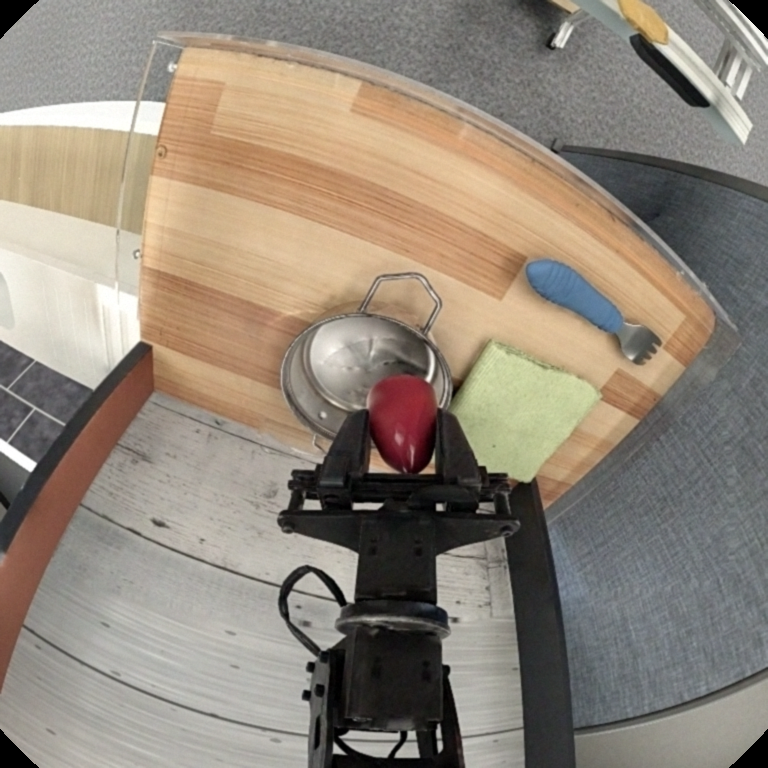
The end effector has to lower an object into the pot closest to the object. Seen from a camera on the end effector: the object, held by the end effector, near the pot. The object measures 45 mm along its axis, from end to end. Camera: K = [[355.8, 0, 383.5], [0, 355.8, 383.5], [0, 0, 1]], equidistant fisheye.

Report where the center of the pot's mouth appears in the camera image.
x=365, y=391
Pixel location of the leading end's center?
x=402, y=402
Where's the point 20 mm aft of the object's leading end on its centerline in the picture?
x=402, y=429
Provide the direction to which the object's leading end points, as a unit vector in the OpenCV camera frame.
[0.05, -0.67, 0.74]
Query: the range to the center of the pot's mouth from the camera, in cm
19.9 cm
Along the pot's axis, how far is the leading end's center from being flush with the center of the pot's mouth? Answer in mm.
2.4 mm
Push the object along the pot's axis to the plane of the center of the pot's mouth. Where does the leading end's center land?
x=402, y=399
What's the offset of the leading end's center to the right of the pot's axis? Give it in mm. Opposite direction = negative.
21.1
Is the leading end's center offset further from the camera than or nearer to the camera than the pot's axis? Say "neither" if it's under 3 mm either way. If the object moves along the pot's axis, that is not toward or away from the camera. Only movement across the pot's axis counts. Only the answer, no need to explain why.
further
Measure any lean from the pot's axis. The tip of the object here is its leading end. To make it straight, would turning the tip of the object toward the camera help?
No
